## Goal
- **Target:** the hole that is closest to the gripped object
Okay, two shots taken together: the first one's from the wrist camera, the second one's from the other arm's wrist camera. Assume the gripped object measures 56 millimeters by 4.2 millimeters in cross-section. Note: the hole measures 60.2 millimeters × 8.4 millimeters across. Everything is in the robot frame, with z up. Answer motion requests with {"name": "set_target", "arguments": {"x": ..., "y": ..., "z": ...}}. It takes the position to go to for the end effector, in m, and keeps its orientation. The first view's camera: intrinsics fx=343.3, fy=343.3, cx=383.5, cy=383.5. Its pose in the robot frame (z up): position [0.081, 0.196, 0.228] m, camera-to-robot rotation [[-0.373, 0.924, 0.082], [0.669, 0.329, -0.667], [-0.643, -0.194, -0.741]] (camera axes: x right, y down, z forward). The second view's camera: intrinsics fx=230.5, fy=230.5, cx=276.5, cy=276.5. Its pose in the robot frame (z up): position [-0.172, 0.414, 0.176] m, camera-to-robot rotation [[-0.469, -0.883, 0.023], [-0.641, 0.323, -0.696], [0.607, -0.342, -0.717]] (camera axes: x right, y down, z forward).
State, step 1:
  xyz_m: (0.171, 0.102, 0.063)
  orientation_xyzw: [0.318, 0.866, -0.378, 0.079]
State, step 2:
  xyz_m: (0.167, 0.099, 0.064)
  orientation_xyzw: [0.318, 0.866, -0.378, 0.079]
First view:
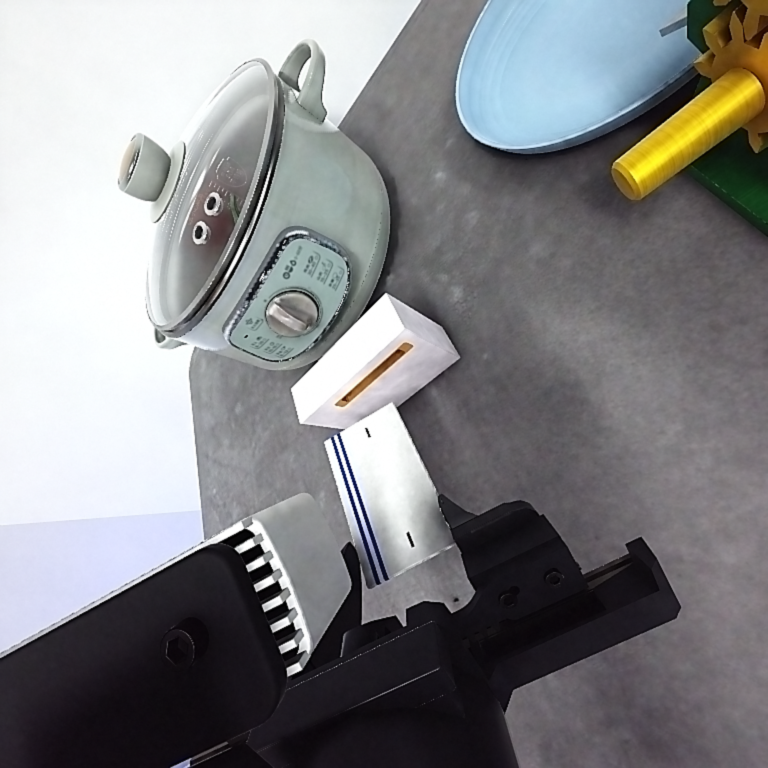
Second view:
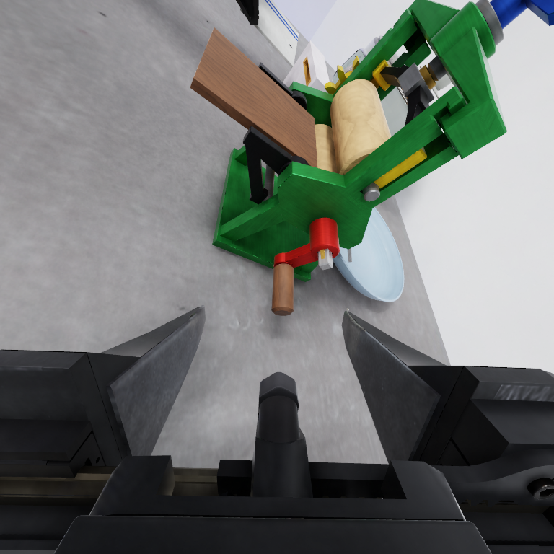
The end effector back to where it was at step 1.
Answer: {"name": "set_target", "arguments": {"x": 0.171, "y": 0.102, "z": 0.063}}
